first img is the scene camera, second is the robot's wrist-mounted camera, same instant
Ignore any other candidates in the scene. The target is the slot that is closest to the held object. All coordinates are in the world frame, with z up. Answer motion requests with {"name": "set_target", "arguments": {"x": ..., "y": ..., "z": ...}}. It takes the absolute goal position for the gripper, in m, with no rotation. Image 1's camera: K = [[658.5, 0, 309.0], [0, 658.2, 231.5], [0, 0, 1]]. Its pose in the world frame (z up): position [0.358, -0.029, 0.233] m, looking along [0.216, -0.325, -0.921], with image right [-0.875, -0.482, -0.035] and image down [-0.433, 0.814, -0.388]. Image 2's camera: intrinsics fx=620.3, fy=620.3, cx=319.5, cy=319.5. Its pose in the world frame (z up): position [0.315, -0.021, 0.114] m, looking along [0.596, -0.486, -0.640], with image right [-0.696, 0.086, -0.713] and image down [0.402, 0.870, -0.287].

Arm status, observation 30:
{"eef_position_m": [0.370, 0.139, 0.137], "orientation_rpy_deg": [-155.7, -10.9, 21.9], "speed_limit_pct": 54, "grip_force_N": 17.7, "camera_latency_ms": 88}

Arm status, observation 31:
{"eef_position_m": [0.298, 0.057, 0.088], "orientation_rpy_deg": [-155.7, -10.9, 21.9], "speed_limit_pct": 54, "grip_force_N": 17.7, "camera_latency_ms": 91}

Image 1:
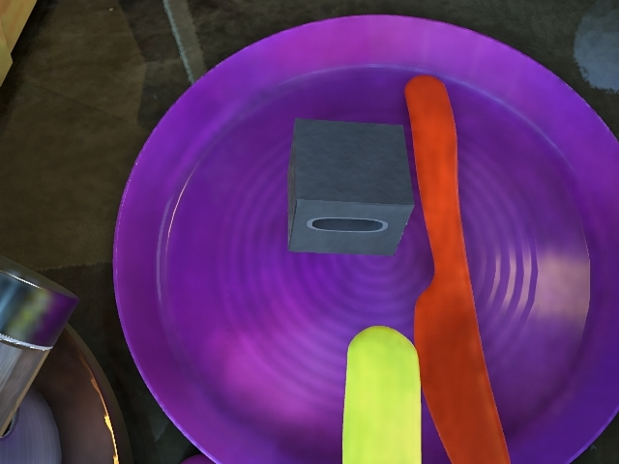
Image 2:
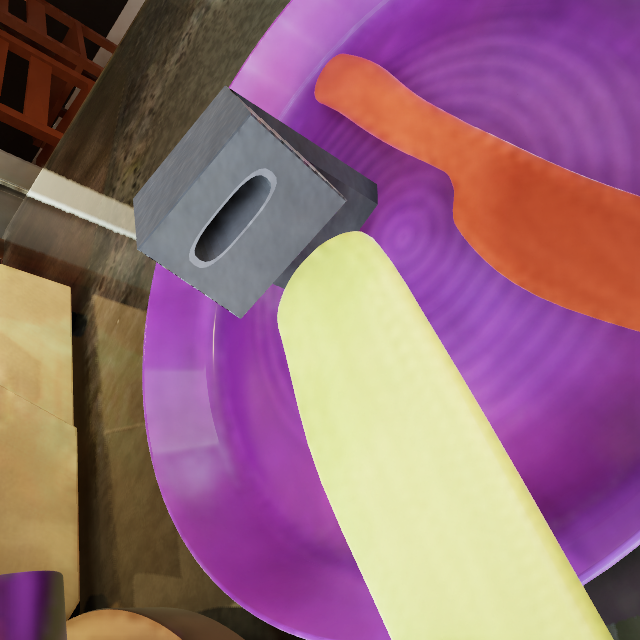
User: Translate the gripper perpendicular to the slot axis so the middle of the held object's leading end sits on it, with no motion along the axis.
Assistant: {"name": "set_target", "arguments": {"x": 0.305, "y": 0.060, "z": 0.092}}
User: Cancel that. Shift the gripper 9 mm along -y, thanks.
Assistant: {"name": "set_target", "arguments": {"x": 0.298, "y": 0.048, "z": 0.088}}
